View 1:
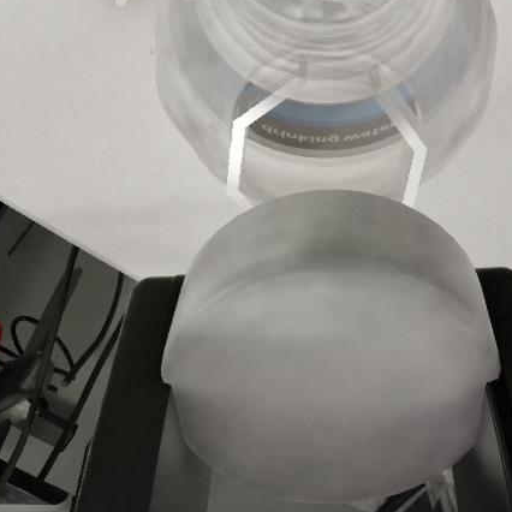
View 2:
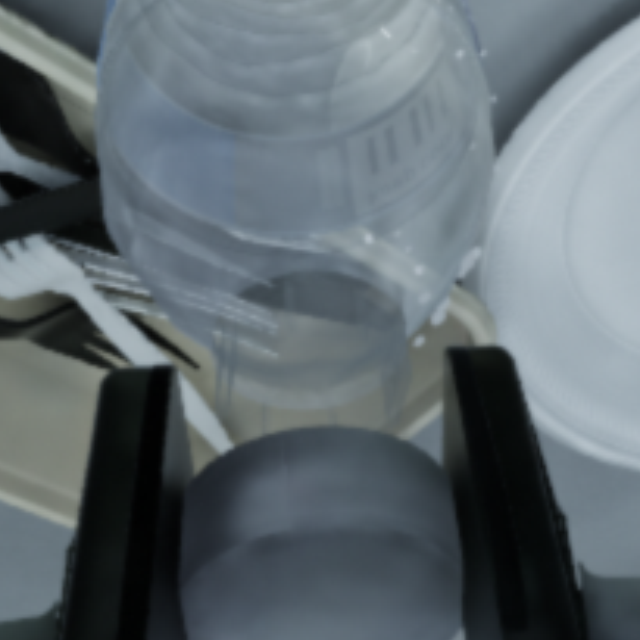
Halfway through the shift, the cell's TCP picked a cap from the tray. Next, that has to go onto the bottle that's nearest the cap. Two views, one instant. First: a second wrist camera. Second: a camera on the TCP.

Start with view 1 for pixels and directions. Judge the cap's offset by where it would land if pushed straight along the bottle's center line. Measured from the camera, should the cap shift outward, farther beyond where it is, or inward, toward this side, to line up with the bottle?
Inward

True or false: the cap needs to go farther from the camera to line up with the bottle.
False
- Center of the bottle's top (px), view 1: (326, 170)
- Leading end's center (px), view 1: (331, 317)
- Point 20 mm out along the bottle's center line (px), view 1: (326, 268)
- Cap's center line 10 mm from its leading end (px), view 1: (330, 388)
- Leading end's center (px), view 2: (317, 514)
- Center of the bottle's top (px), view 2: (312, 396)
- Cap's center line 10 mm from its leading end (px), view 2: (322, 599)
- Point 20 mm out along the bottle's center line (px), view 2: (321, 536)
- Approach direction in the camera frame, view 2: [-0.11, -0.62, 0.78]
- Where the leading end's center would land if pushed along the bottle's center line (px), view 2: (307, 366)
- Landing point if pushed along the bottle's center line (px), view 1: (330, 209)

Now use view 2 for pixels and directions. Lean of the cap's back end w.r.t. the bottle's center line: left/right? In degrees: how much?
0°
